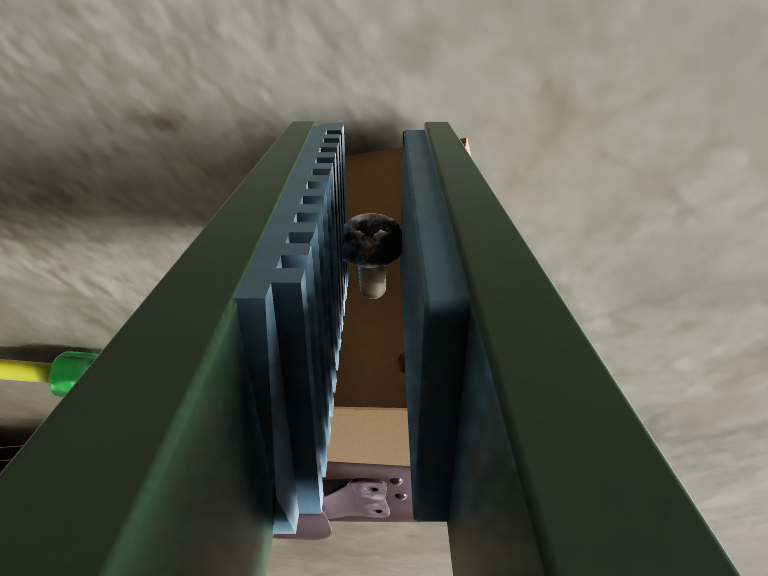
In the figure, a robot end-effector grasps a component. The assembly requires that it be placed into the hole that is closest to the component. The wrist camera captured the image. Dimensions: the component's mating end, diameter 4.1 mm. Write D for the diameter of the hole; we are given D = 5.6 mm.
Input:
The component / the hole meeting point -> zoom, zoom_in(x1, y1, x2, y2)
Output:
zoom_in(250, 210, 490, 450)
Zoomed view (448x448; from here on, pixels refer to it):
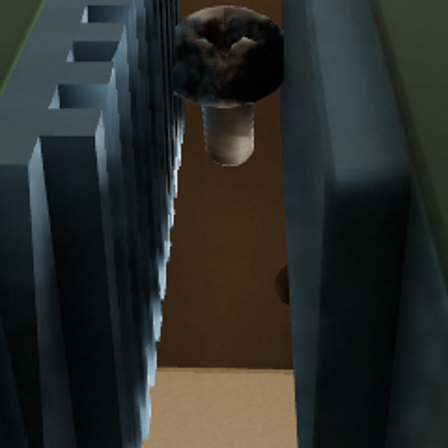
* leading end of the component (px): [229, 149]
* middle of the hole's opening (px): [300, 282]
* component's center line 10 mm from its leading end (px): [225, 65]
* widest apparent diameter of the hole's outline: 55 px
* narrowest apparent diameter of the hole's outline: 45 px
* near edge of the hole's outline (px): [310, 303]
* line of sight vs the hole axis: 36°
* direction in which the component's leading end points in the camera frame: [0.02, 0.66, 0.75]
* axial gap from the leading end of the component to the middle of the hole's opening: 24 mm
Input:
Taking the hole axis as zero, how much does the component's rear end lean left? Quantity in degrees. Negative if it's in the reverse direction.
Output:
-15
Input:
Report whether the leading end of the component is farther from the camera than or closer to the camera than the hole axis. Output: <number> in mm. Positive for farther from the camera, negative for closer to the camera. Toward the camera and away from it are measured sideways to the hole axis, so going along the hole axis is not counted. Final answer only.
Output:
-2
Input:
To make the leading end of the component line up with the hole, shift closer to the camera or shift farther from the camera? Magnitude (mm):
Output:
farther, 2 mm
